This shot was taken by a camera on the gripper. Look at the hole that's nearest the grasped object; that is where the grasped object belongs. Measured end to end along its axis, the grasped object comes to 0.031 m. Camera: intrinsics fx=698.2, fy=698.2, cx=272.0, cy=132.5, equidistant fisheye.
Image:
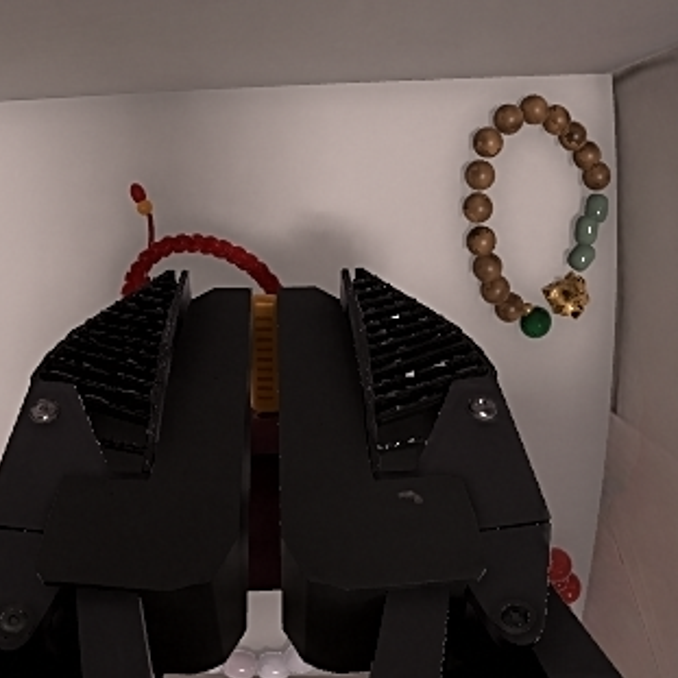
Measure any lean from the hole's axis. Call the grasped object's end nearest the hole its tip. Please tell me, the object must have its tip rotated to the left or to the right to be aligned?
To the right.
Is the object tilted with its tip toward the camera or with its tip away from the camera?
It's tilted 12° with its tip away from the camera.
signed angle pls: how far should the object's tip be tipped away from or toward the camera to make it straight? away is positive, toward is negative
-12°
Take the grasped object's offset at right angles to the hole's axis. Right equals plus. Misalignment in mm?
-1.6 mm
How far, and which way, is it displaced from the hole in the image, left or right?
1.6 mm left
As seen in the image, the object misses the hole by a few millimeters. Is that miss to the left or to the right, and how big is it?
To the left, 1.6 mm
